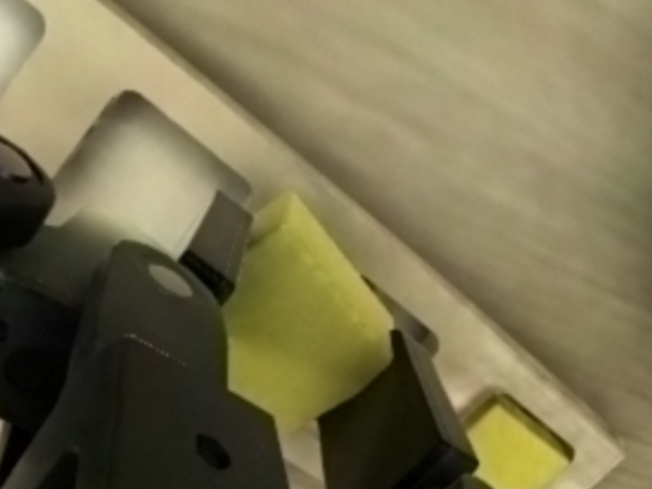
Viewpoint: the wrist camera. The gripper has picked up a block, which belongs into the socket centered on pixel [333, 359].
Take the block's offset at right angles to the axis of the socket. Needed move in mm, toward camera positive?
-21.5 mm
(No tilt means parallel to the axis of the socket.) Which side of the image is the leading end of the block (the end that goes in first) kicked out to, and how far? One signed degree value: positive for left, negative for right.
-6°
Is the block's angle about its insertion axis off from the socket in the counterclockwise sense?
No.
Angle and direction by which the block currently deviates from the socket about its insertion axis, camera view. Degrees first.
12° clockwise
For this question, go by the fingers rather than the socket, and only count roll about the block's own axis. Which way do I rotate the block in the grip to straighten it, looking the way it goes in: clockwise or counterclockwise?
counterclockwise
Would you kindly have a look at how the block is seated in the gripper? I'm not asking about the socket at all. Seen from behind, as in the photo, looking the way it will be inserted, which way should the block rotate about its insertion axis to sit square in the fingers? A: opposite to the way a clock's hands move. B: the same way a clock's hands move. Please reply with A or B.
A
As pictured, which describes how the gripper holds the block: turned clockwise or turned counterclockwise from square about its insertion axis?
It's held turned clockwise from square.
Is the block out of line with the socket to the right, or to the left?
left
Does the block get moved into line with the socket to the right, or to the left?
right
